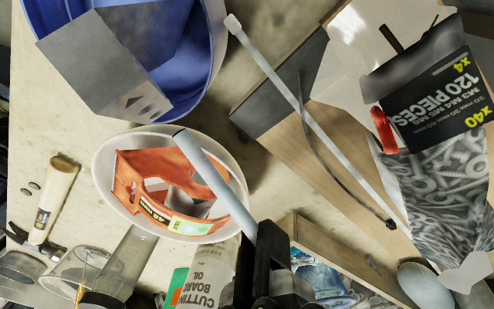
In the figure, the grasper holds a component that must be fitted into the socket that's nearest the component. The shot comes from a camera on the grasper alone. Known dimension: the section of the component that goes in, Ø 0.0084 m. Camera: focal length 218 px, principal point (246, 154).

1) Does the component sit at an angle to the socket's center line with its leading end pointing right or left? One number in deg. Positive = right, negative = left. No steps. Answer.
+1
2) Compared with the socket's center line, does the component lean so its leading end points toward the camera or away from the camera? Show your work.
If it were straight, the component would be seen about 86° from end-on
It's seen about 81° from end-on
Its back end leans 86 - 81 = 5° toward the camera, so its leading end points away from the camera
=> Away
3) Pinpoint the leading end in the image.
(178, 132)
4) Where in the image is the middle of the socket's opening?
(148, 108)
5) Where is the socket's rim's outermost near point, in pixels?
(146, 106)
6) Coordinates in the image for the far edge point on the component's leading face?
(179, 133)
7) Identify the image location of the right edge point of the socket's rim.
(157, 102)
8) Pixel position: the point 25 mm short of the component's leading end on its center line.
(208, 172)
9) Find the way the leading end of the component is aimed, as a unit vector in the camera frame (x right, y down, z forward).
[-0.58, -0.81, -0.11]
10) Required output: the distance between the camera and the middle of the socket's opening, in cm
11.5 cm
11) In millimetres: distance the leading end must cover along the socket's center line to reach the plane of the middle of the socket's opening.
16.6 mm
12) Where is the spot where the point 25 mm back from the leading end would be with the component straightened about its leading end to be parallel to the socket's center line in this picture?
(208, 171)
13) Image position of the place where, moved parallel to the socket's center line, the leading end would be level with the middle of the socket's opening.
(156, 104)
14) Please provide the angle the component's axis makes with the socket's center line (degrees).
5°
